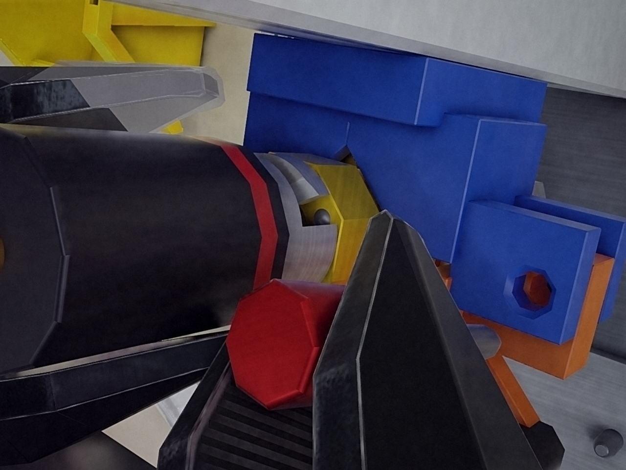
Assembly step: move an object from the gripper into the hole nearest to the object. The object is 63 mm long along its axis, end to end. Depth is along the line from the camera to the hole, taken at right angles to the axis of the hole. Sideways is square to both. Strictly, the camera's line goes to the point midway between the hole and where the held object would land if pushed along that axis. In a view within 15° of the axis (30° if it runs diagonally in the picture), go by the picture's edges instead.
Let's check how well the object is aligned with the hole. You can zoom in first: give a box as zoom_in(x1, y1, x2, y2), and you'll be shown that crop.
zoom_in(406, 220, 626, 440)
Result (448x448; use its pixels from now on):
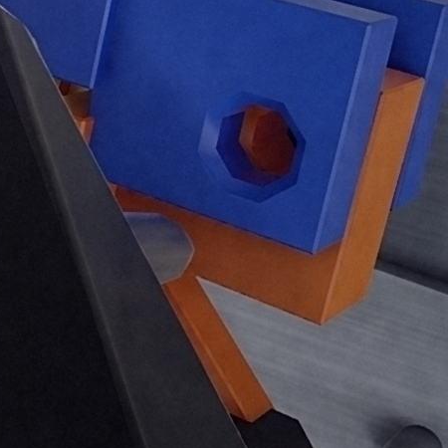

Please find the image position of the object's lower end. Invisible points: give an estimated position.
(181, 249)

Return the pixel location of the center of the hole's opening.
(250, 146)

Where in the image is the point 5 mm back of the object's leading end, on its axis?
(156, 249)

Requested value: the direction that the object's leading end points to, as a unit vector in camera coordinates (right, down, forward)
[0.63, 0.11, 0.77]

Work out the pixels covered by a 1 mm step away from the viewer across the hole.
10.1

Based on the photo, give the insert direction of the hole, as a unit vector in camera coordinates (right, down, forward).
[0.61, -0.08, 0.79]

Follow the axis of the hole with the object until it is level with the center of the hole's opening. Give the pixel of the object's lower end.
(208, 237)

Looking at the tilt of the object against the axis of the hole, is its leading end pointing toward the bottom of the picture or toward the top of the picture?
down

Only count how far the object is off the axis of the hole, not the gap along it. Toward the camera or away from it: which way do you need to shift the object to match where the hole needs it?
Toward

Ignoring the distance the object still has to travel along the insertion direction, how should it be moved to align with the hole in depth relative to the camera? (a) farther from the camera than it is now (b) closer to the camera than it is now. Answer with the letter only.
b
